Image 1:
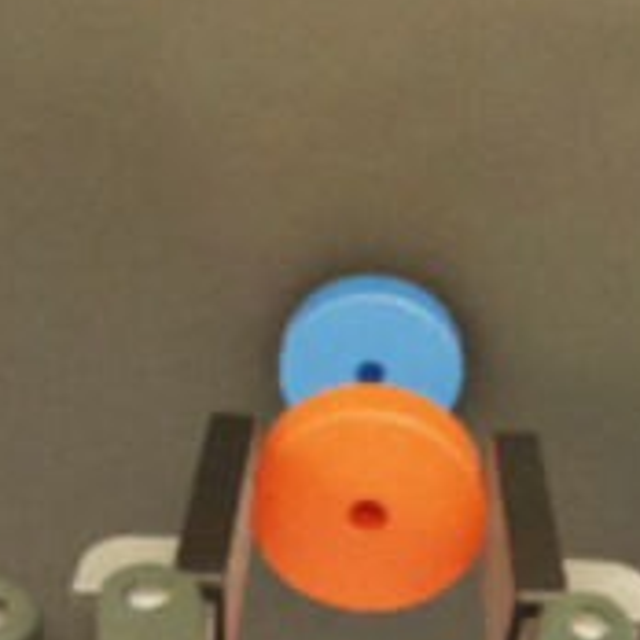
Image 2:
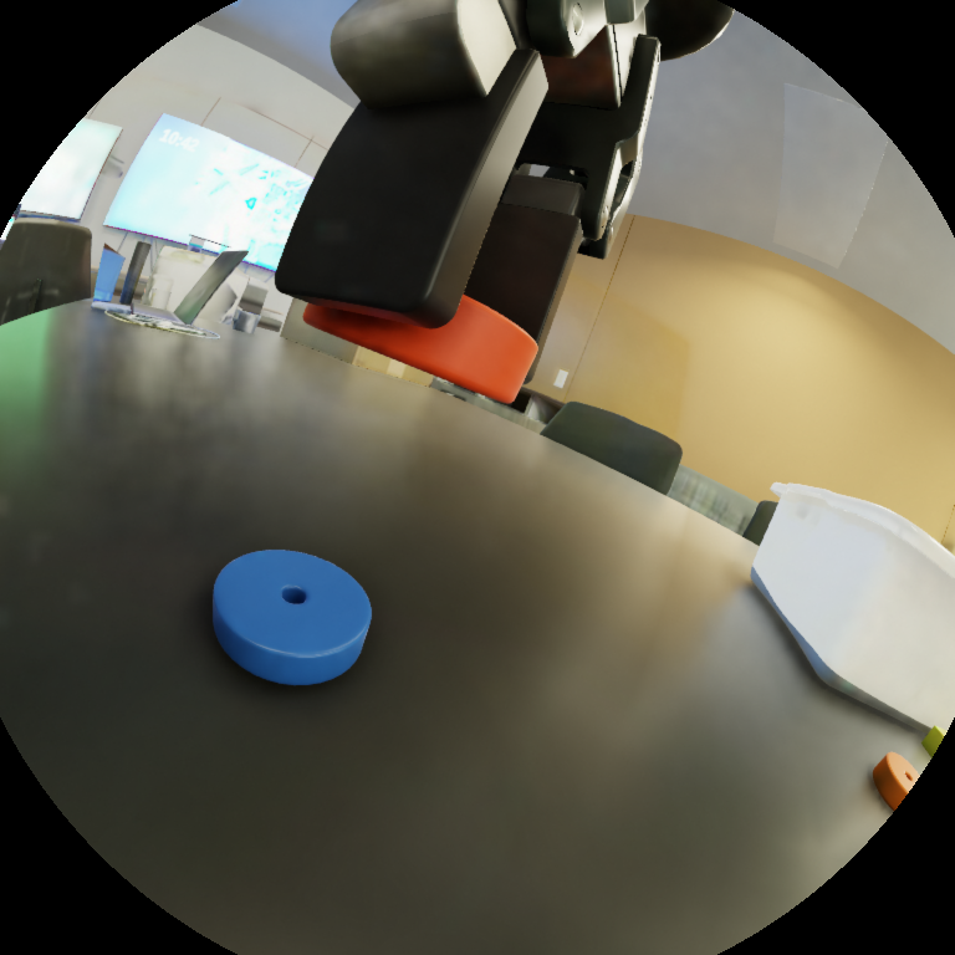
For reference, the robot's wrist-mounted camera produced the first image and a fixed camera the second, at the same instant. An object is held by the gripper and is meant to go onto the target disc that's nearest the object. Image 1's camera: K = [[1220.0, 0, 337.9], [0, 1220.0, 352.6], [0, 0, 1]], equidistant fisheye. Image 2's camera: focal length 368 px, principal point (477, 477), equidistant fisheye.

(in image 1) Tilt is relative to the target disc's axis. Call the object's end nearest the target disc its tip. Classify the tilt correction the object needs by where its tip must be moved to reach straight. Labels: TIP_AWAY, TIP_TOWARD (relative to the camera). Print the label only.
TIP_TOWARD
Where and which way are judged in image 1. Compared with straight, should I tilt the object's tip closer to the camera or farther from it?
Closer to the camera.
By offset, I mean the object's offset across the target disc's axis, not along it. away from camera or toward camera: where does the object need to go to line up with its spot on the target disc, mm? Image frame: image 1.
away from camera, 9.8 mm
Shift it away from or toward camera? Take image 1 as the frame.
Away
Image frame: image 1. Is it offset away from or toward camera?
Toward
